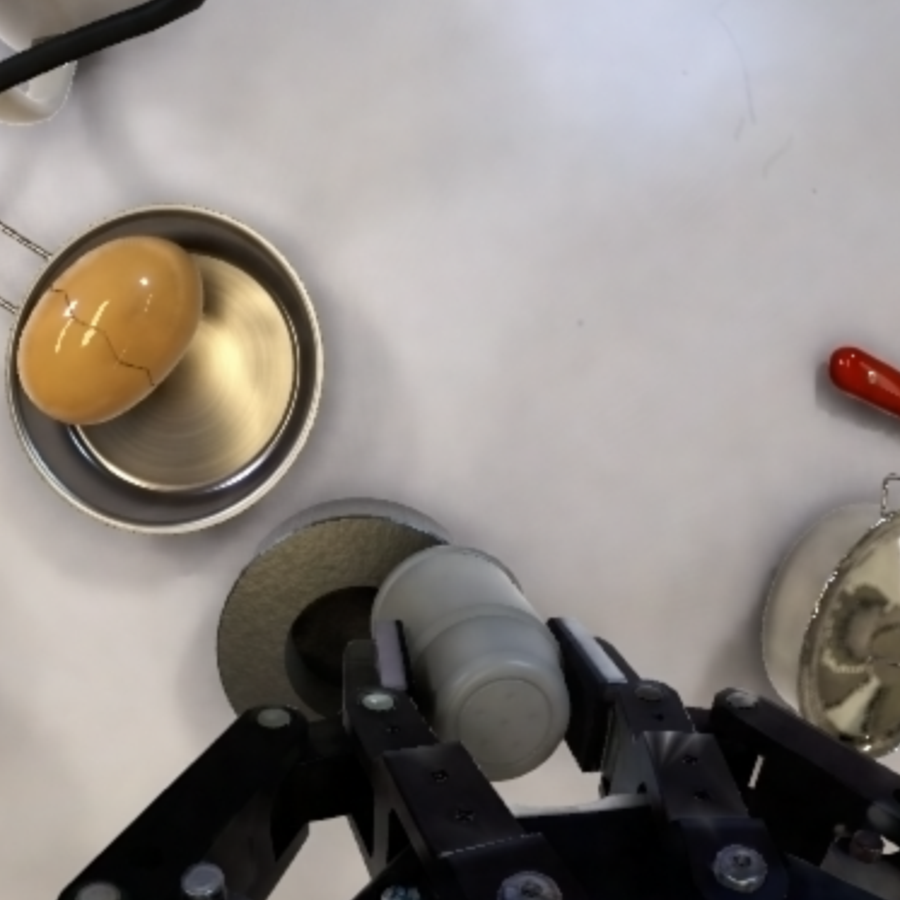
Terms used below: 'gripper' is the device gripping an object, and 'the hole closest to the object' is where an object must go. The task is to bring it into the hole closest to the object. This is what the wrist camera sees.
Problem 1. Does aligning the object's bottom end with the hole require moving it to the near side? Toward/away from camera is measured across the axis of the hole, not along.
No
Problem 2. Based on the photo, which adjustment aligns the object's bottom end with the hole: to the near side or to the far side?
Far side
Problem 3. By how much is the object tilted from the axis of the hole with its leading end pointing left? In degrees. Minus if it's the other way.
2
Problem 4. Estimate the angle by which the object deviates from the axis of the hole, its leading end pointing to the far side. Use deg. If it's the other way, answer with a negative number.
3
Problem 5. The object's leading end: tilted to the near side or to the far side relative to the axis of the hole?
Far side
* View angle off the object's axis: 19°
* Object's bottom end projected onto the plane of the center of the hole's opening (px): [446, 614]
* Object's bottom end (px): [448, 620]
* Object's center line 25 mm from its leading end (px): [463, 648]
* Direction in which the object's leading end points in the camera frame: [-0.01, -0.18, 0.98]
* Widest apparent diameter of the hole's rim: 152 px
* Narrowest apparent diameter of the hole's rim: 139 px
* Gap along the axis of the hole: 6 mm
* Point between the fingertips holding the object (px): [470, 653]
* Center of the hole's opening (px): [360, 658]
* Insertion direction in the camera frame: [0.02, -0.25, 0.97]
